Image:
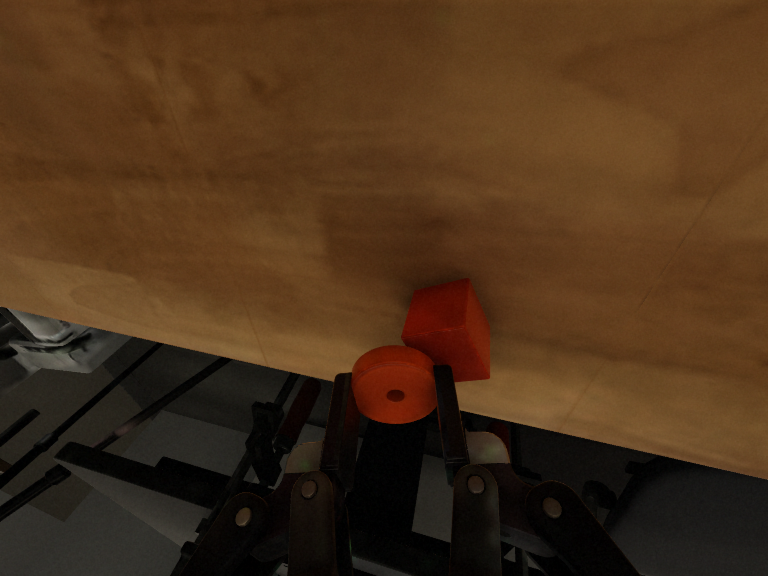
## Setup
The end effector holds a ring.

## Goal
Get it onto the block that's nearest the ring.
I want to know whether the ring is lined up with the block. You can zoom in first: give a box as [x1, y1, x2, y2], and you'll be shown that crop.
[300, 250, 560, 510]
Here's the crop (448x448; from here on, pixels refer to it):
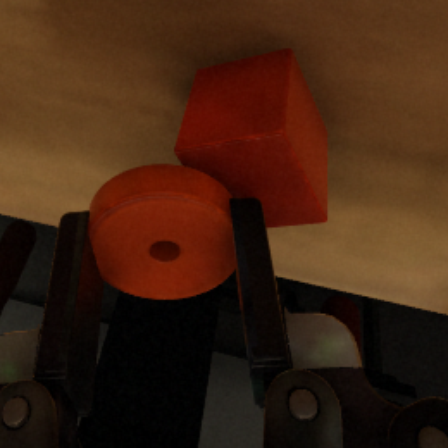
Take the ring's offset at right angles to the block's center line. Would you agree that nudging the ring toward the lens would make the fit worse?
No
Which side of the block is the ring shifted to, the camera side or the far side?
The far side, 9 mm.
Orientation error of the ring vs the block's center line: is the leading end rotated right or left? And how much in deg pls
left, 12 deg
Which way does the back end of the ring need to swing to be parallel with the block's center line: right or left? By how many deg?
left, 12 deg
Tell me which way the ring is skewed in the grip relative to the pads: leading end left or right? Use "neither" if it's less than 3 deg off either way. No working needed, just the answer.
neither
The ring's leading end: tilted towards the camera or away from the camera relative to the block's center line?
away
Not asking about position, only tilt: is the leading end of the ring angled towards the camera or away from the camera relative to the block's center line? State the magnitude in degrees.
away, 8 deg
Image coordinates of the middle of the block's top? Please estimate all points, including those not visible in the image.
(250, 188)
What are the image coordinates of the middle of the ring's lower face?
(163, 218)
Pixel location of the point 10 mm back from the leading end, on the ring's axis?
(162, 251)
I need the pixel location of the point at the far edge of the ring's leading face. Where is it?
(157, 267)
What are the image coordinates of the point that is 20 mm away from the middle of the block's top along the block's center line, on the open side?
(240, 259)
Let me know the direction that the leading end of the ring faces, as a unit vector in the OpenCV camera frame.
[0.03, -0.52, 0.85]
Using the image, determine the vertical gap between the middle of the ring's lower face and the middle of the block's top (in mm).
9 mm
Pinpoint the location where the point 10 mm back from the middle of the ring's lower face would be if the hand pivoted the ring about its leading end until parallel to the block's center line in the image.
(153, 253)
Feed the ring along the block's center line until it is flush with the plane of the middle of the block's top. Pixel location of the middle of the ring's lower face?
(170, 191)
